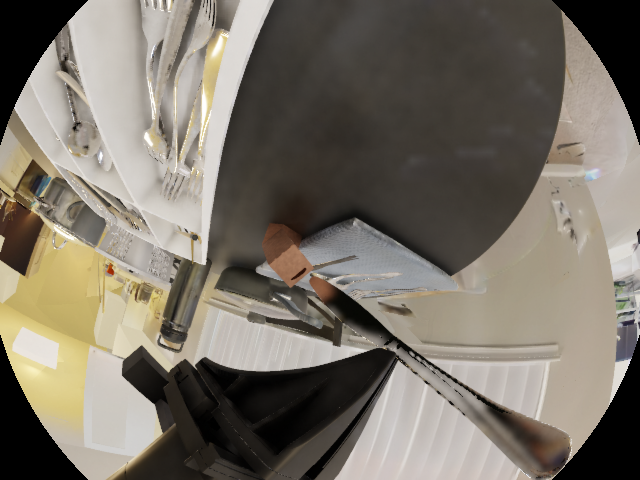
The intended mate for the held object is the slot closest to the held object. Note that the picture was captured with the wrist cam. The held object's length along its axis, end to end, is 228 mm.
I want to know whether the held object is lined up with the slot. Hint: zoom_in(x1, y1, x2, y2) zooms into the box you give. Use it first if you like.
zoom_in(260, 240, 360, 340)
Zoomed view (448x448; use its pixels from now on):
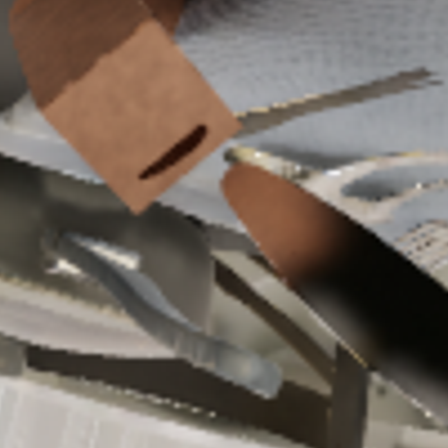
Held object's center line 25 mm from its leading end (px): x=280, y=214
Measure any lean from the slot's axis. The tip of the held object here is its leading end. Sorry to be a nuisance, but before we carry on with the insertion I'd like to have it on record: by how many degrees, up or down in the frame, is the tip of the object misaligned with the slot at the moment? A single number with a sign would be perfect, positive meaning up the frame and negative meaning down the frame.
-4°
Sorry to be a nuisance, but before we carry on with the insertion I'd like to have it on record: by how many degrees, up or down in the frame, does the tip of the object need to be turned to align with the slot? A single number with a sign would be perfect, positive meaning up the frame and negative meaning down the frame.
+4°
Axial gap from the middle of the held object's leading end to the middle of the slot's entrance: 7.9 mm
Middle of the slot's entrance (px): x=174, y=155
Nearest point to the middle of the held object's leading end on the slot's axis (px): x=184, y=170
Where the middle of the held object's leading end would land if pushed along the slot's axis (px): x=217, y=154
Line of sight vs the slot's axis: 29°
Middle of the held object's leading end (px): x=228, y=170
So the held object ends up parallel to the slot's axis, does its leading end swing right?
Yes
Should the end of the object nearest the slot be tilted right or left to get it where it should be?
right
